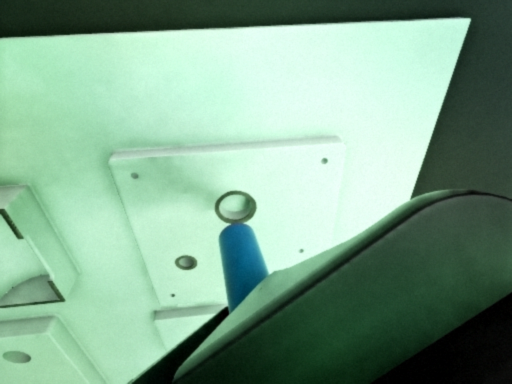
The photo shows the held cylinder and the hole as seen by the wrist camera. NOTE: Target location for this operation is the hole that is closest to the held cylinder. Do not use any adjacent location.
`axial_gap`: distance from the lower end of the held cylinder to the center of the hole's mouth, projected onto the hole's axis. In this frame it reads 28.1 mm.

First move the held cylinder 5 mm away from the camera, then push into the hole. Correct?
Not yet. Swing the held cylinder's back end 6.1 deg left and 9.0 deg away from the camera, pivoting on its leading end. Then make that move, and guide it straight in.
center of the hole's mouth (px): (235, 207)
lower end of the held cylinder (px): (236, 238)
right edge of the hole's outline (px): (252, 206)
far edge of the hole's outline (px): (236, 220)
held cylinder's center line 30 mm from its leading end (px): (249, 287)
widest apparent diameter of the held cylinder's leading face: 37 px
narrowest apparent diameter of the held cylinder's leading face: 30 px
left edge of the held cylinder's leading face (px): (218, 240)
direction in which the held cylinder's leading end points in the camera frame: [-0.20, -0.42, 0.89]
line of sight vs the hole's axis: 37.6 deg
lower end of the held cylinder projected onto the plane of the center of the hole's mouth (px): (234, 200)
